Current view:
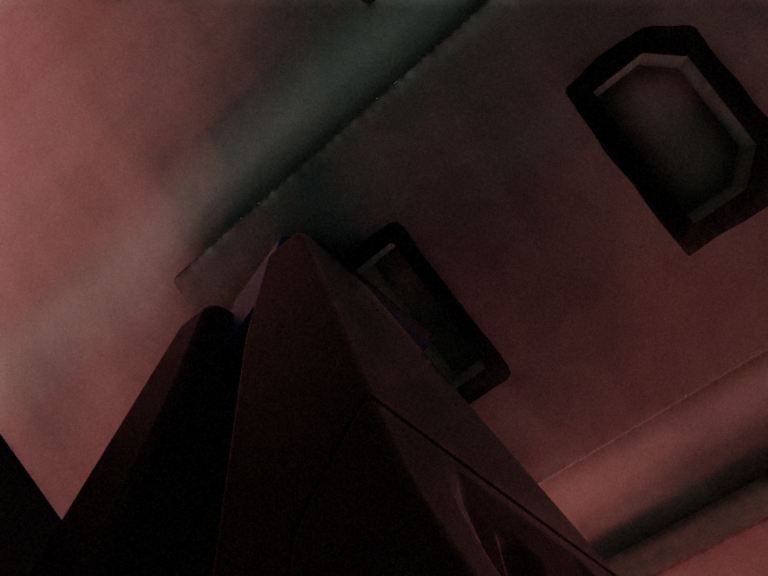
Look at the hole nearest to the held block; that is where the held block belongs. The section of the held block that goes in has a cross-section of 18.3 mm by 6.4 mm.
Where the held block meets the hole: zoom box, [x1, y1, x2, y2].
[110, 60, 500, 450]
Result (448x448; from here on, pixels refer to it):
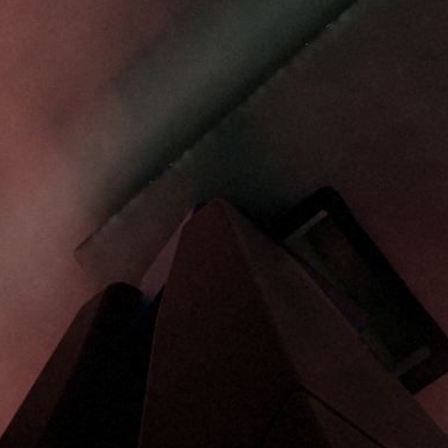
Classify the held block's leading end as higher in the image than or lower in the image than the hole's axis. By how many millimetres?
1.5 mm higher
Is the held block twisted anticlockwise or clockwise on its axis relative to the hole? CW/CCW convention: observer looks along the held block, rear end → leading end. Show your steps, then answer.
Across its leading end, its midline runs from (227, 230) to (354, 340)
Matched to the hole, that would run from (240, 217) to (341, 352)
So it's rolled about 13° anticlockwise
=> Anticlockwise
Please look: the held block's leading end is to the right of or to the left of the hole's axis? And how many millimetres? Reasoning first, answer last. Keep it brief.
Leading end at (290, 285), hole at (351, 300)
Gap along the axis ≈ 1.0 mm
Pushed straight in, it lands at (293, 283)
Its miss has a component of 58.0 px to the left
Scale that way ≈ 8.85 px/mm
Offset = 58.0 / 8.85 = 6.6 mm
=> 6.6 mm left
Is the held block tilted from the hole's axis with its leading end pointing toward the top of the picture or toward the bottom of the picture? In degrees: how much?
1° up
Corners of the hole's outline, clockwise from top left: (271, 248), (323, 206), (434, 354), (378, 392)
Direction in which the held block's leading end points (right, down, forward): [0.27, -0.18, 0.94]
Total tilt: 1°
